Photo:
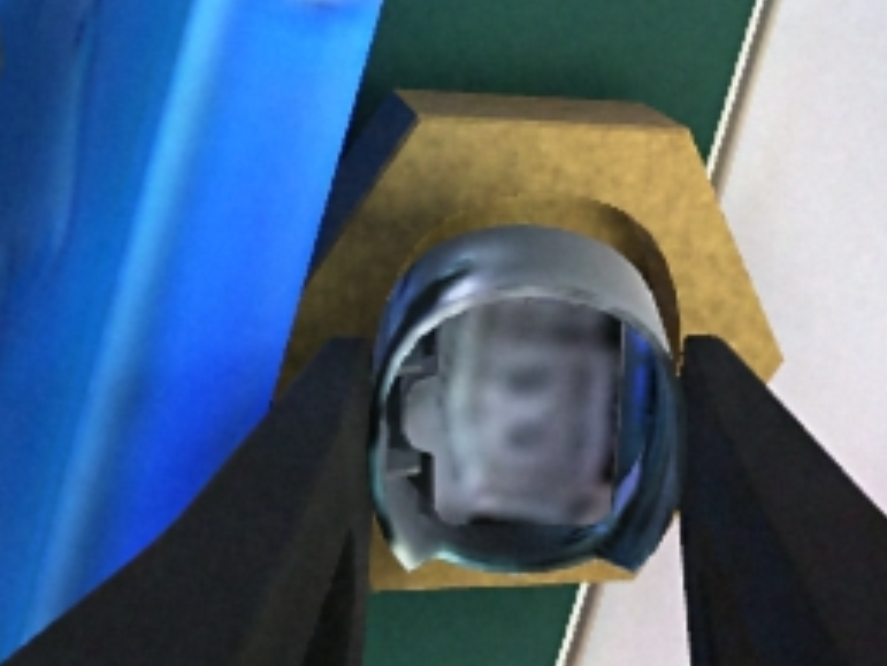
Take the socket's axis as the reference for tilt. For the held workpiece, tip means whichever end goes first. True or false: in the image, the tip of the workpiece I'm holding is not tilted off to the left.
True
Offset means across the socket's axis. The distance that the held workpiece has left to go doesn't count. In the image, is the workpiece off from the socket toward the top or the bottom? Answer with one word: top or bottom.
top
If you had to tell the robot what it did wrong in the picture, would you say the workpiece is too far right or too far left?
I'd say it's too far left.
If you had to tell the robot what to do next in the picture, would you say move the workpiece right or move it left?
I'd say move it right.
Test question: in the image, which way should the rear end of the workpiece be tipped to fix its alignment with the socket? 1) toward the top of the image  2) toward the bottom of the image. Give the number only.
1
